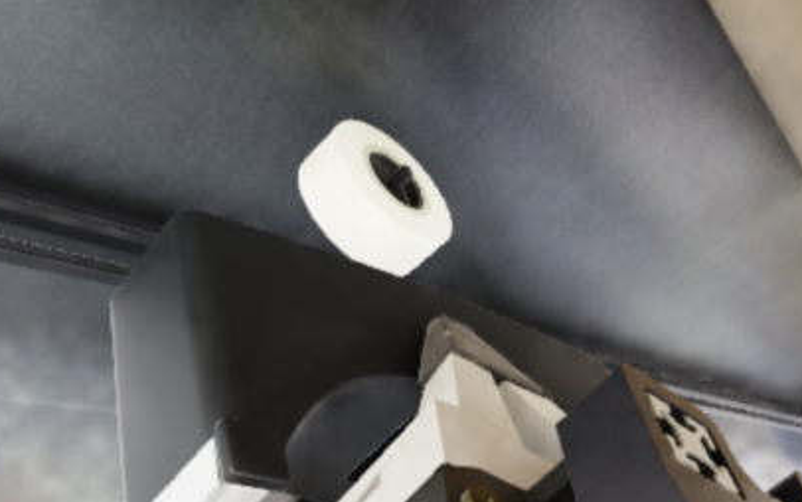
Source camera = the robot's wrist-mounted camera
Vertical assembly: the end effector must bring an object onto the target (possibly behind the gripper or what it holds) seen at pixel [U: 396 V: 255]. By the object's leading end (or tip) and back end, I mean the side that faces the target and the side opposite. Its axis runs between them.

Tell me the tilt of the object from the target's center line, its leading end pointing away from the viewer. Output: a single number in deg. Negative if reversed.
+7

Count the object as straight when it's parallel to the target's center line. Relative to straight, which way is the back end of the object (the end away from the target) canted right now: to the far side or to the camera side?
Camera side

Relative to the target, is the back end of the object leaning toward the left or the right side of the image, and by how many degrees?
Toward the right side, 4 degrees

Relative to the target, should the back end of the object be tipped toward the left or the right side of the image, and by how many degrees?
Toward the left side, 4 degrees

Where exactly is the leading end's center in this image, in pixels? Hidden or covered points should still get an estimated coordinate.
(401, 356)

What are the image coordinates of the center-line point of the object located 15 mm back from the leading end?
(417, 397)

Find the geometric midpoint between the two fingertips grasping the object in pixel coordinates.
(391, 401)

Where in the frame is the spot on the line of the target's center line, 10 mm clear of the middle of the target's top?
(404, 279)

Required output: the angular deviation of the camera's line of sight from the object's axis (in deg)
51 degrees

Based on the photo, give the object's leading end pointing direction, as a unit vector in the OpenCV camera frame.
[-0.33, -0.69, 0.65]

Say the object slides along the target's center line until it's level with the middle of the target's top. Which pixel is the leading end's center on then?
(375, 262)
